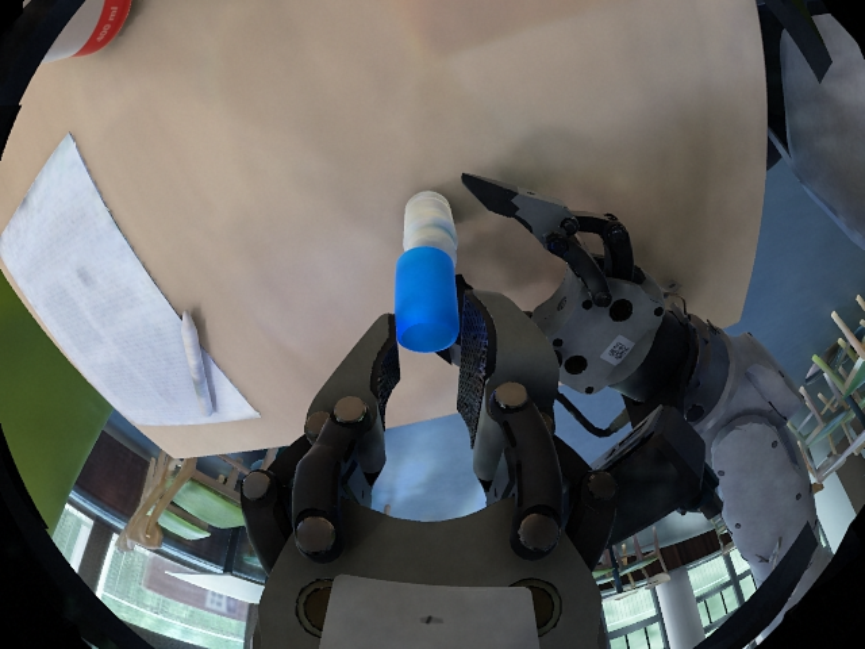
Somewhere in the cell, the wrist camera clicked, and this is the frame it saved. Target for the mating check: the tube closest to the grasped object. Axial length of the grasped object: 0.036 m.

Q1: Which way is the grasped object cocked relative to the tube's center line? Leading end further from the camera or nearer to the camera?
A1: nearer

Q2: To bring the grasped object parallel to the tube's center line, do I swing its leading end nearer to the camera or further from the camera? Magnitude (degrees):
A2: 14 deg further

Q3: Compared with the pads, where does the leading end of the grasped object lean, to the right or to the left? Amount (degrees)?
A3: 1 deg left
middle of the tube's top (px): [432, 260]
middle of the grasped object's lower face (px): [424, 267]
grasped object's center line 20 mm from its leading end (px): [425, 303]
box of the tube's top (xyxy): [407, 238, 457, 282]
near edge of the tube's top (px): [430, 238]
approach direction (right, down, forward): [-0.04, -0.63, 0.78]
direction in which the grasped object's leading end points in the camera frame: [-0.04, -0.80, 0.60]
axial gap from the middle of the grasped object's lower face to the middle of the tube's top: 5.2 mm
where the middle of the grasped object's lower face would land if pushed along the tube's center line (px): [424, 262]
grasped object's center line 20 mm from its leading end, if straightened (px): [426, 294]
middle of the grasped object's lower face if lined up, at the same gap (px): [432, 266]
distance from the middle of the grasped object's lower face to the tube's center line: 3.5 mm
